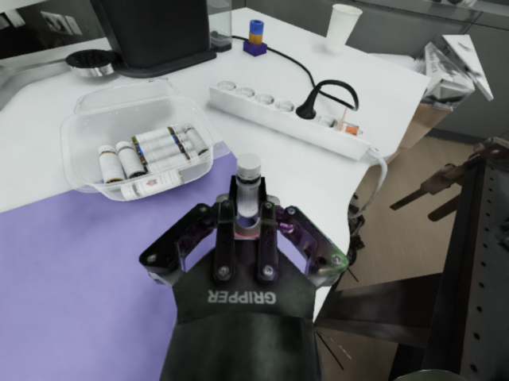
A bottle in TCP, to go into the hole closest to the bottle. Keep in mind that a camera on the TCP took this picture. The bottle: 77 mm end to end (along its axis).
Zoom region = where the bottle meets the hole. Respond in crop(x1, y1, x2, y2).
crop(190, 160, 290, 260)
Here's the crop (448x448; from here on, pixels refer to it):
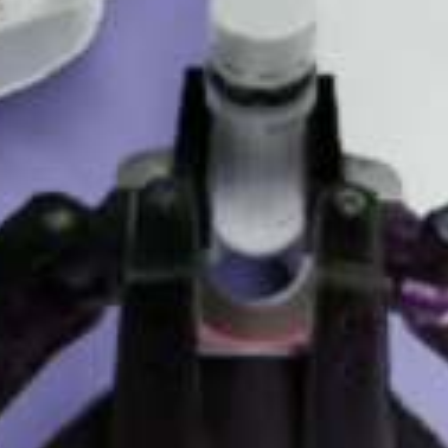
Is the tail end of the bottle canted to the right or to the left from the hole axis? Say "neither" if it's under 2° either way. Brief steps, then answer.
Bottom at x=257, y=224
50 mm back along its center line: x=260, y=95
If it were straight, that would be at x=274, y=118
The difference has a component of 17.4 px to the left
At about 4.64 px/mm, that's 17.4 / 4.64 = 3.8 mm
Its tail end leans asin(3.8 / 50) = 4° that way, so its bottom points to the right
=> left
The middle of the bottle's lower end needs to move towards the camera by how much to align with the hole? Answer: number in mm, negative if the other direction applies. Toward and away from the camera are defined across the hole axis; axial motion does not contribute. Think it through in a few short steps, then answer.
Bottom at x=257, y=224, hole at x=258, y=254
Gap along the axis ≈ 19.0 mm
Pushed straight in, it lands at x=252, y=255
Its miss has a component of 1.7 px nearer to the camera
Scale that way ≈ 3.23 px/mm
Offset = 1.7 / 3.23 = 0.5 mm
=> -0.5
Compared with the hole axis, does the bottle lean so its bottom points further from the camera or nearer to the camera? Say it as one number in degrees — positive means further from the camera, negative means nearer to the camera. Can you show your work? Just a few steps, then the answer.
If it were straight, the bottle would be seen about 27° from end-on
It's seen about 34° from end-on
Its tail end leans 34 - 27 = 7° further from the camera, so its bottom points nearer to the camera
=> -7
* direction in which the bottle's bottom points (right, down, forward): [-0.04, 0.64, 0.76]
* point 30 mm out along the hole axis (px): x=266, y=204
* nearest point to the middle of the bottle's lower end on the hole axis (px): x=263, y=224
